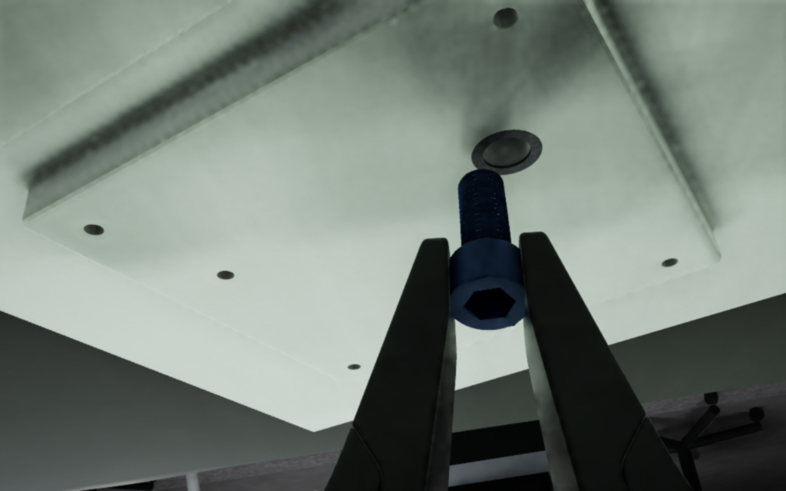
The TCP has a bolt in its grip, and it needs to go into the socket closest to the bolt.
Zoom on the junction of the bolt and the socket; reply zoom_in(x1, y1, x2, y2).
zoom_in(300, 110, 620, 430)
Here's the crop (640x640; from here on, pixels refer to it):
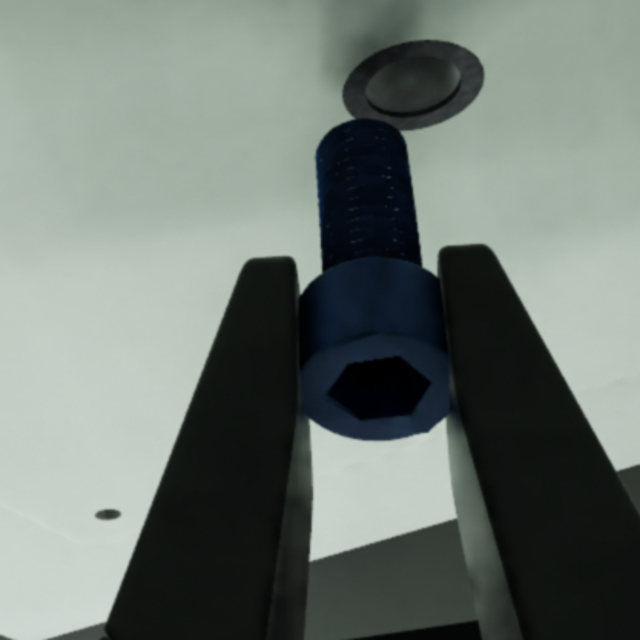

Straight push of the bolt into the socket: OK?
Not yet. Tilt the bolt's tail end 3.3° right and 15.8° away from the camera, pivoting on its leading end. Move the bolt 5.6 mm right. Then push it straight in.

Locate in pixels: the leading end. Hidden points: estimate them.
x=361, y=151

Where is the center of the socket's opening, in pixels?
x=413, y=87

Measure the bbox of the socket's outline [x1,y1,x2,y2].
[365, 56, 460, 117]

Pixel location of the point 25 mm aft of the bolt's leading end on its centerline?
x=373, y=351

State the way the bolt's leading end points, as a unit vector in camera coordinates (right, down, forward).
[0.05, -0.68, 0.73]

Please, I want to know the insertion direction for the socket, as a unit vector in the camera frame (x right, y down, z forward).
[-0.07, -0.84, 0.53]

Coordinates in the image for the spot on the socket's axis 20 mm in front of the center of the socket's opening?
x=449, y=271

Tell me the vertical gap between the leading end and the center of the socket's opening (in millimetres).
6.1 mm

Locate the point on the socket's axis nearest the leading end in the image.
x=423, y=140

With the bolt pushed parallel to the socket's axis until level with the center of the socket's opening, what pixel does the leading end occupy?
x=352, y=98
